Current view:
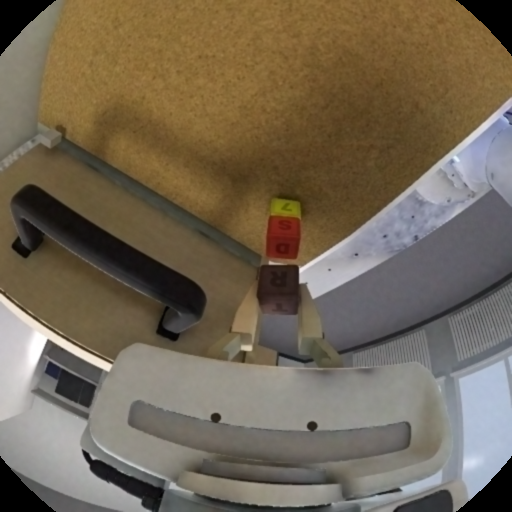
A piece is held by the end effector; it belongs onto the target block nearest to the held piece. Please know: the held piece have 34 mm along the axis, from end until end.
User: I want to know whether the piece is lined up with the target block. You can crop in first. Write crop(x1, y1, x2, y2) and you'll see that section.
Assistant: crop(220, 210, 330, 320)
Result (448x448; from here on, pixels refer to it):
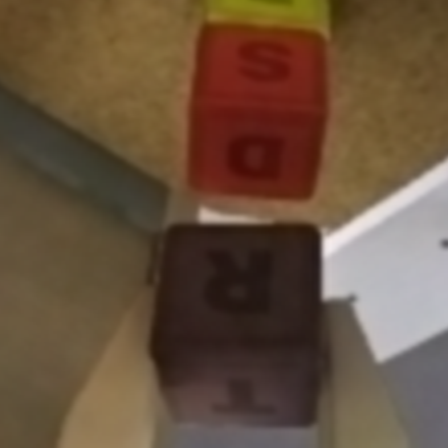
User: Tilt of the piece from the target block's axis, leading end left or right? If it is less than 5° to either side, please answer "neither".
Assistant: neither
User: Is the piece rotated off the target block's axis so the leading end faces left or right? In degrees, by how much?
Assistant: Left, 1°
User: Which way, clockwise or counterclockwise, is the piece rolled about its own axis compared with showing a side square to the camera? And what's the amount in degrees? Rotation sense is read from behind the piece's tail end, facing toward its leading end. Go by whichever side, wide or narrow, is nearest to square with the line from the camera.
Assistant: Counterclockwise, 5°
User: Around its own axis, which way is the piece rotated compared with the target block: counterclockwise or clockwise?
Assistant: Counterclockwise
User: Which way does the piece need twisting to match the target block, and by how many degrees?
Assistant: Clockwise, 7°
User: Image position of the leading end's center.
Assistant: (246,262)
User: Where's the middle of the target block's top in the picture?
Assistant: (254,158)
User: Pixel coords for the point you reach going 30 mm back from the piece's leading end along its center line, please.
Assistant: (239,379)
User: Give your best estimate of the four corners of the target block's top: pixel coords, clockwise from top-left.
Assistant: (192,106), (326,117), (310,206), (189,195)
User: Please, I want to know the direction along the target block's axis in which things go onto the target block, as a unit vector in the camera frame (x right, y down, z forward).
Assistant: [0.13, -0.74, 0.66]
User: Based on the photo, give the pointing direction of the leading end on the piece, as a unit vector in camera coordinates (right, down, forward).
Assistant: [0.11, -0.76, 0.64]
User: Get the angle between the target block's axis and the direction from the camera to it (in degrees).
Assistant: 46°
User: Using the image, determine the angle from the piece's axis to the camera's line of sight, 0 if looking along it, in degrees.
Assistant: 55°
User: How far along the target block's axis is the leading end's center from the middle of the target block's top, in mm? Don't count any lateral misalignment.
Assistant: 32.5 mm
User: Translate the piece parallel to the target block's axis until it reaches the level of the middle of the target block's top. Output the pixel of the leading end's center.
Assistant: (253,158)
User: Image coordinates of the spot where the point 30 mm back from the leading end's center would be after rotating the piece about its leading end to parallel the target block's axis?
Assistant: (237,376)
